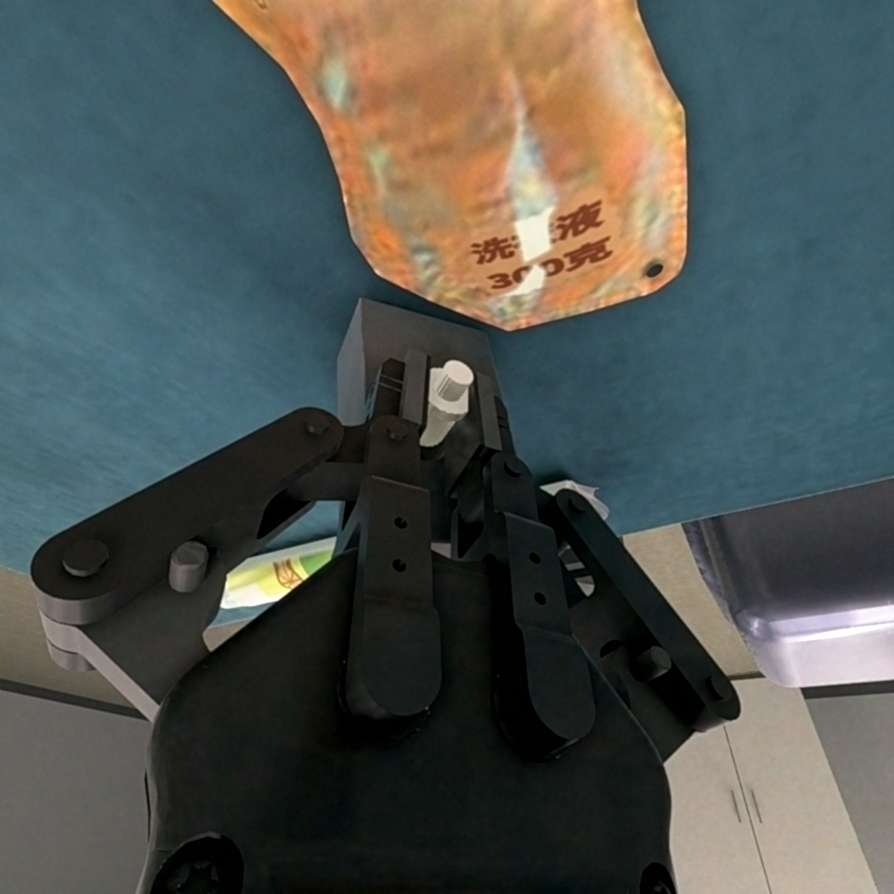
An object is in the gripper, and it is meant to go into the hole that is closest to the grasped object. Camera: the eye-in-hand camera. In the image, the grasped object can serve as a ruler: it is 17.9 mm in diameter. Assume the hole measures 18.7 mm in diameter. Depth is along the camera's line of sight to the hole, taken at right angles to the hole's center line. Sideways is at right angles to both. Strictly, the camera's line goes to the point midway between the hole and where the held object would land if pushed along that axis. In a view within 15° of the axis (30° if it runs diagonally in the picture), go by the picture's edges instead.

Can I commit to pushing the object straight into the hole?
Not yet. Shift the object 2 mm right. Then push it straight in.
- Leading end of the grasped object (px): [422, 428]
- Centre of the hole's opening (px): [422, 437]
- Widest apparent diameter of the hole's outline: 57 px
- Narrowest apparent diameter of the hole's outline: 41 px
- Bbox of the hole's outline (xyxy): [395, 415, 448, 461]
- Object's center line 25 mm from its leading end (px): [454, 378]
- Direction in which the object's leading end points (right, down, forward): [-0.42, 0.56, 0.72]
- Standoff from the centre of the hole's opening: 3 mm
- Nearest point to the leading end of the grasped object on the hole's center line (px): [426, 431]
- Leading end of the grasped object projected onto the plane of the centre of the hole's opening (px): [418, 434]
